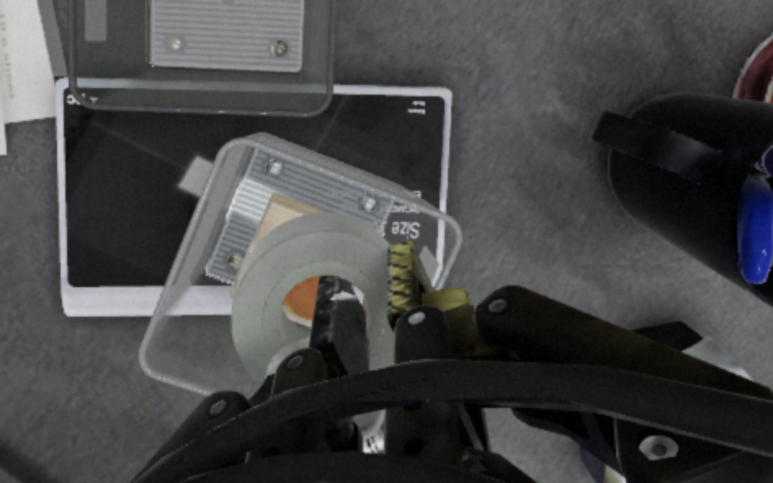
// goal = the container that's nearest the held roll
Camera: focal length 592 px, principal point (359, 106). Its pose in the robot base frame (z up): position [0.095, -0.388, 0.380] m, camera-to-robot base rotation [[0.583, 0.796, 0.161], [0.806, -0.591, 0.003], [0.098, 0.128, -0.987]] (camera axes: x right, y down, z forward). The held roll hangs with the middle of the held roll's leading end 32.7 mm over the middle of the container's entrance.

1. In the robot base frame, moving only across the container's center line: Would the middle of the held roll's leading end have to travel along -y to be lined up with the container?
yes
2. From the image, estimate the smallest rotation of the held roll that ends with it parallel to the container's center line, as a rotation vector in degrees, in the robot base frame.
[1, 1, 0]
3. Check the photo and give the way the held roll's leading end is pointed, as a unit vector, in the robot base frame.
[0.03, -0.01, -1.00]
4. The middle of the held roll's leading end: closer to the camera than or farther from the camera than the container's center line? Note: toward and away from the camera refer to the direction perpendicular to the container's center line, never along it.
closer
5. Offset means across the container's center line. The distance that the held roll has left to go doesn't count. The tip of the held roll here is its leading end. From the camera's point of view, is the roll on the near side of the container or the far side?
The near side.
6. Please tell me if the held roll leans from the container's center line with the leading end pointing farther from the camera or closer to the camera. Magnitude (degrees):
farther, 2°
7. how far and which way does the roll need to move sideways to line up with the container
6.9 mm left
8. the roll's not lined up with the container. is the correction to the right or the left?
to the left
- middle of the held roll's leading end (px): (322, 293)
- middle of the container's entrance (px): (302, 297)
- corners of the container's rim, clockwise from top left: (230, 137), (464, 227), (368, 442), (137, 368)
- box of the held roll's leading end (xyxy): [237, 212, 404, 372]
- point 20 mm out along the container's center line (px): (302, 323)
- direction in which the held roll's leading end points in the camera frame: [-0.09, -0.10, 0.99]
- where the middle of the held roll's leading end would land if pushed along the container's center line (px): (319, 255)
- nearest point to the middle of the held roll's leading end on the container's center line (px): (303, 342)
